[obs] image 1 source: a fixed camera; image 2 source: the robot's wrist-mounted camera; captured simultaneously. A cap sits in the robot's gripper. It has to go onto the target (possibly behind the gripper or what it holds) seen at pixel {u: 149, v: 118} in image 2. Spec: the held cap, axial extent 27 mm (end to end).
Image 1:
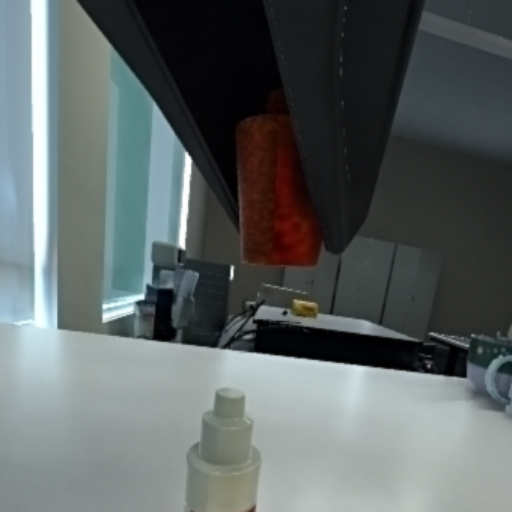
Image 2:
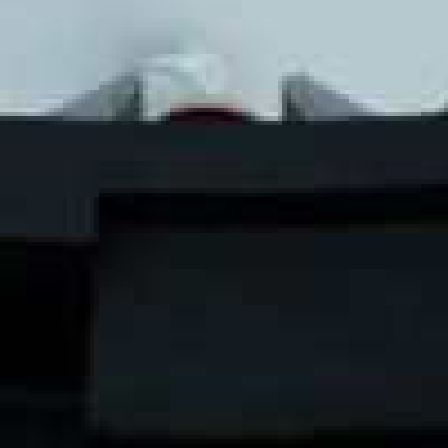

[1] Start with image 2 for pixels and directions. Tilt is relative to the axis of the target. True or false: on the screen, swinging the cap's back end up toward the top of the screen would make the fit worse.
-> False
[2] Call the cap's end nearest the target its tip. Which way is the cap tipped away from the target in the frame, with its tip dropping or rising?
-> rising
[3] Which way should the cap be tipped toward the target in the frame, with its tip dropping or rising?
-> dropping
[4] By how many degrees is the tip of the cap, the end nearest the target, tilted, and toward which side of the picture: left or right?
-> 3° to the right
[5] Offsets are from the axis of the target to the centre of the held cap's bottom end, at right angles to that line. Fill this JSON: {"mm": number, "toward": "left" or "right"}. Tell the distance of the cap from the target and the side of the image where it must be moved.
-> {"mm": 10.0, "toward": "left"}
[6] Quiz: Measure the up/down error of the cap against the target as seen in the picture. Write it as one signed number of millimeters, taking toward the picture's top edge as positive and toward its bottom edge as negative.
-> -0.8 mm
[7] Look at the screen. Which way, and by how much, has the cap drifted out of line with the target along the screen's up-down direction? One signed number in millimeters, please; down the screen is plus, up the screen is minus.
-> +0.8 mm
